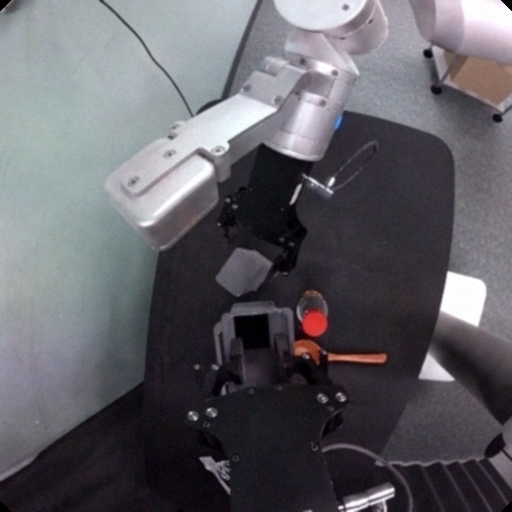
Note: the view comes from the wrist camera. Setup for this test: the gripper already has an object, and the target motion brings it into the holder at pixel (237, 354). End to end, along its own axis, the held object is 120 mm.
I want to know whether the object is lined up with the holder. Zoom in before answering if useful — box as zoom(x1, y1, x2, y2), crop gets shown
zoom(140, 270, 340, 470)
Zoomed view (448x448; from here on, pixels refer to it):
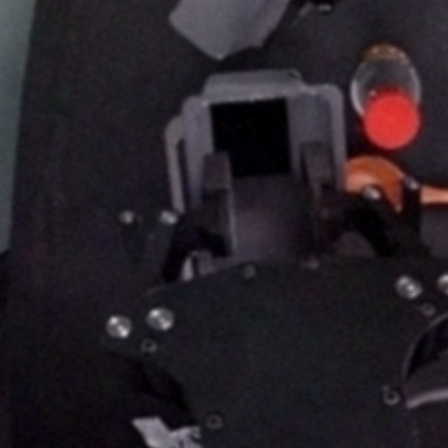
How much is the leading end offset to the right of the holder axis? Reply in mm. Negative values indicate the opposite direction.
20.2
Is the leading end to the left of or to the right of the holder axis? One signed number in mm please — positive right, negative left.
20.2
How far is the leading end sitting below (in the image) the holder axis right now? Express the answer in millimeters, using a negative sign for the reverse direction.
-41.5
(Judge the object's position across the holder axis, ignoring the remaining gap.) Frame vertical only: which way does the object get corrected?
Toward the bottom
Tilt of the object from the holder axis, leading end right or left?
Left
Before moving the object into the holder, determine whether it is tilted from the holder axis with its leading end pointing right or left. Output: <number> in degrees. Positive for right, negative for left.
-15.1
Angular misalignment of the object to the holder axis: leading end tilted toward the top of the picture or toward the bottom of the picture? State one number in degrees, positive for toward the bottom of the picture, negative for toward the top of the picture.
4.7
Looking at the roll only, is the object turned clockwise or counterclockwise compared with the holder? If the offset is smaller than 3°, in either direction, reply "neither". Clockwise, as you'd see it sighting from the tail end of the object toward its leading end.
neither
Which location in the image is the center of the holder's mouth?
(218, 189)
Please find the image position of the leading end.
(249, 125)
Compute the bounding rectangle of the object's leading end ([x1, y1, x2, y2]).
[204, 68, 293, 180]
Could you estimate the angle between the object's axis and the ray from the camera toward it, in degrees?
10.3
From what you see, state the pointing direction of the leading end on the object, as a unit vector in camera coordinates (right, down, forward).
[-0.07, 0.11, 0.99]
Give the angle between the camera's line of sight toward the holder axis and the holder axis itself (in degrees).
26.1
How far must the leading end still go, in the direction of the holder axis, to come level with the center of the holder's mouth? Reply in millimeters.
Can't tell exactly from this far: roughly 0 to 26 mm. A closer look would settle it.
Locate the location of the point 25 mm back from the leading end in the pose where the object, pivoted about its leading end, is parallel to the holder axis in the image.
(239, 137)
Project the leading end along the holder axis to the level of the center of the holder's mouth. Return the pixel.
(252, 122)
